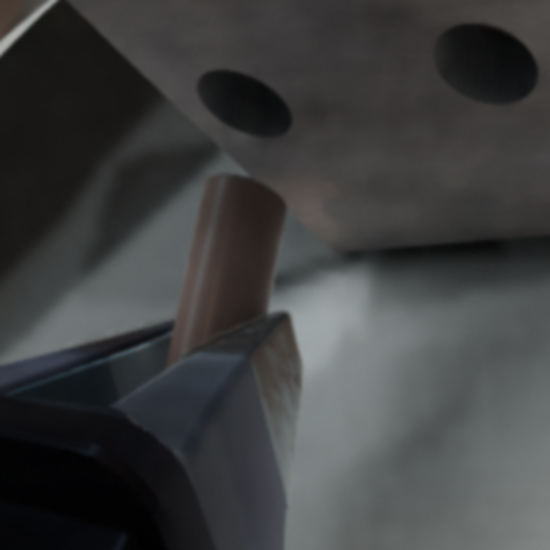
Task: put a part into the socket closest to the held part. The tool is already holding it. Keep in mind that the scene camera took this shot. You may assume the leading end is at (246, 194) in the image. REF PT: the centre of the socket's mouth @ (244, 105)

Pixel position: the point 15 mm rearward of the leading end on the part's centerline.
(229, 283)
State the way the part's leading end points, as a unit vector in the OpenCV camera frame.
[0.09, -0.88, 0.47]
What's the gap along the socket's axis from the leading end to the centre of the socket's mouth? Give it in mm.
9.7 mm
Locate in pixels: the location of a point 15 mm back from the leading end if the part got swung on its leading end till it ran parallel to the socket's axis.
(226, 280)
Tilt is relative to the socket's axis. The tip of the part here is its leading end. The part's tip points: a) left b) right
a
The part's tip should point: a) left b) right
b
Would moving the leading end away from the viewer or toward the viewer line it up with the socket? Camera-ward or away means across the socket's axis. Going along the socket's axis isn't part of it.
toward
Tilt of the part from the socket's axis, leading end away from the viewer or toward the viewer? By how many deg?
4 degrees toward
